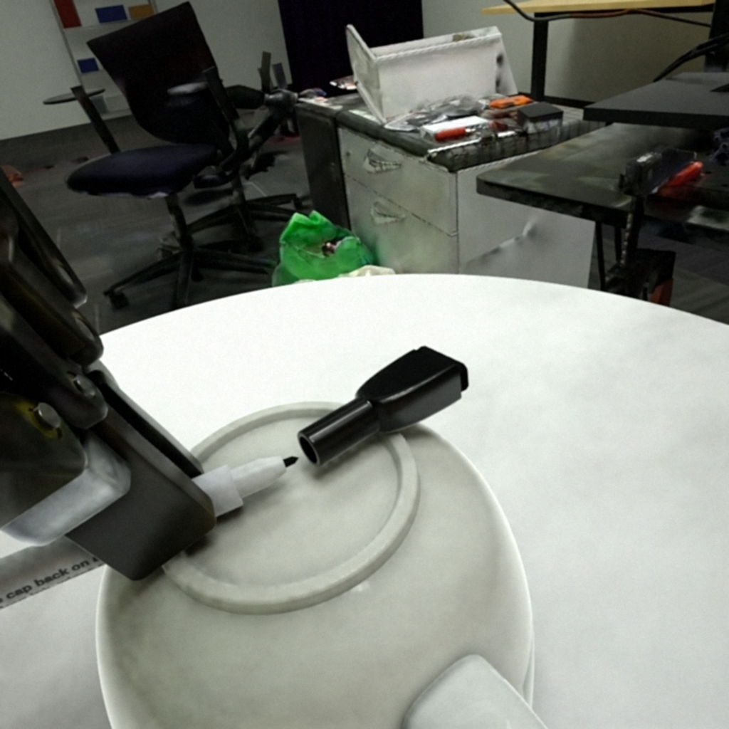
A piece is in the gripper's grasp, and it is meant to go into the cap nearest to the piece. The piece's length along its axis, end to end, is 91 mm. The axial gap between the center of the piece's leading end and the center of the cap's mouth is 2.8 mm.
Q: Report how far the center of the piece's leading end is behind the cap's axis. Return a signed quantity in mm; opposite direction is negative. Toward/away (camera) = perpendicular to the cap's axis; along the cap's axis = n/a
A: 0

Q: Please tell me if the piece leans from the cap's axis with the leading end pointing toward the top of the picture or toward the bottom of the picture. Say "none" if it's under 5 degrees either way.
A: down

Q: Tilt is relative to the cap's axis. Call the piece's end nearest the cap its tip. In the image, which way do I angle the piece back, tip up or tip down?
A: Tip up

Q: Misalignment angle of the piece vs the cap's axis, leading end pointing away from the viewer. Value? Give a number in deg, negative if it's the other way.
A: -12

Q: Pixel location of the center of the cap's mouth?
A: [308, 449]

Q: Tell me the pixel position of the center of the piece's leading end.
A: [299, 457]

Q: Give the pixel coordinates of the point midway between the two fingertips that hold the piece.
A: [174, 520]

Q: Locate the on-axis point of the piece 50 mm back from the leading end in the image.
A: [84, 548]

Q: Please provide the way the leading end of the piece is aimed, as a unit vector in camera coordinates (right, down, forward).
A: [0.90, -0.35, 0.25]

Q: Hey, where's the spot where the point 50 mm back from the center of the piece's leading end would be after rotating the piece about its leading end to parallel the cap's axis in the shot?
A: [89, 585]

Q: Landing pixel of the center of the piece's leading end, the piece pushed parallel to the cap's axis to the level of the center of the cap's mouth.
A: [308, 451]
